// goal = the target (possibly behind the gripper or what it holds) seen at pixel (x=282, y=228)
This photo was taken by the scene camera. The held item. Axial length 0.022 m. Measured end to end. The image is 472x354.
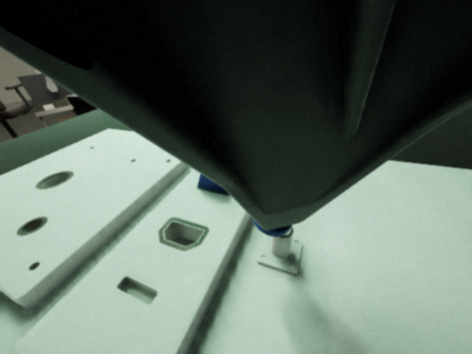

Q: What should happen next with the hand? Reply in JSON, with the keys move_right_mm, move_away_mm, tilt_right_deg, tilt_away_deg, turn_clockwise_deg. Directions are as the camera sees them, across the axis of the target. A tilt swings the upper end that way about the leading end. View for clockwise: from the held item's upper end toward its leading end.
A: {"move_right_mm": 4.3, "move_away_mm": 4.9, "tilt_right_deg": -12, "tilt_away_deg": 6, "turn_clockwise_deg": 0}
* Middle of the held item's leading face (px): [271, 219]
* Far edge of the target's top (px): [283, 220]
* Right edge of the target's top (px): [293, 229]
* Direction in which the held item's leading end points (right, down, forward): [-0.11, 0.71, 0.69]
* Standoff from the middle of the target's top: 10.2 mm
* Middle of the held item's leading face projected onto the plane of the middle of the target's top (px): [271, 236]
